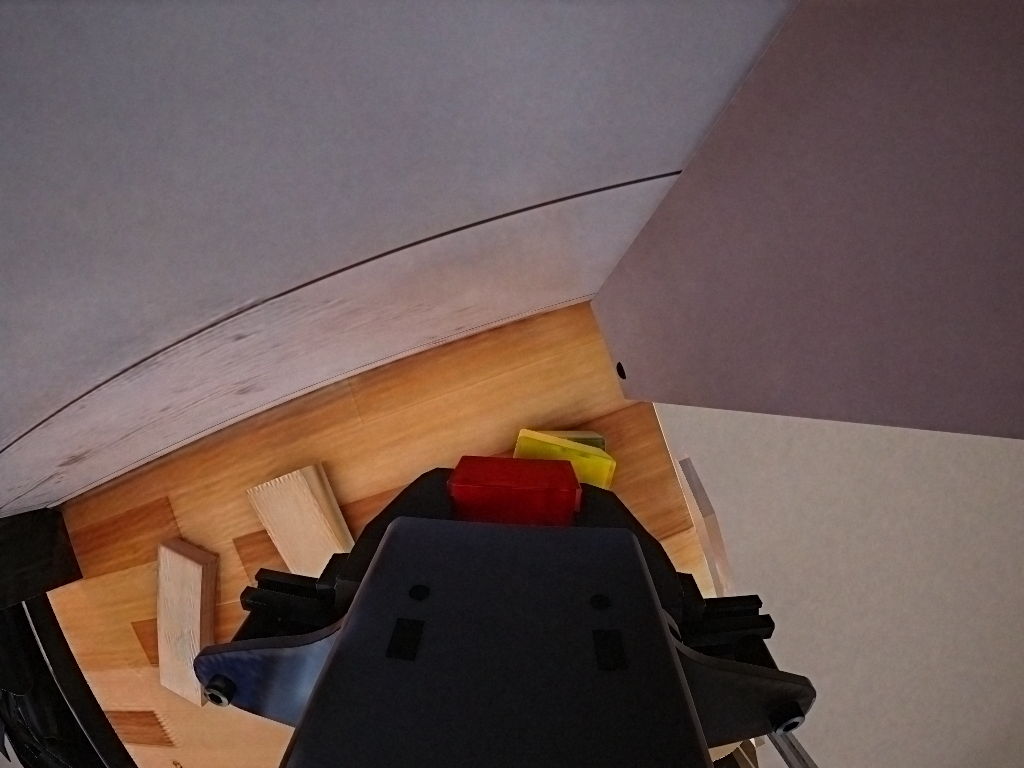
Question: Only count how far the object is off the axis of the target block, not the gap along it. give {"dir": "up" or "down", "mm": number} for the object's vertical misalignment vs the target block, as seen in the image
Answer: {"dir": "down", "mm": 2}
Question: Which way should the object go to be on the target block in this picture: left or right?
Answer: right
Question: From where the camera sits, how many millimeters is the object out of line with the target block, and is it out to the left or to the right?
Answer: 12 mm, to the left
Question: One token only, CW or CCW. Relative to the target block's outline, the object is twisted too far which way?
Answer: CCW
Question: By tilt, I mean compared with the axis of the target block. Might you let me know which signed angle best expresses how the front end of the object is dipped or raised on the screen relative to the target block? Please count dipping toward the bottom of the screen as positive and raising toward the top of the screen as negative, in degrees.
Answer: -5°
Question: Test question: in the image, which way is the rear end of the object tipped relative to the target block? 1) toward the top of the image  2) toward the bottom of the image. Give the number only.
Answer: 2
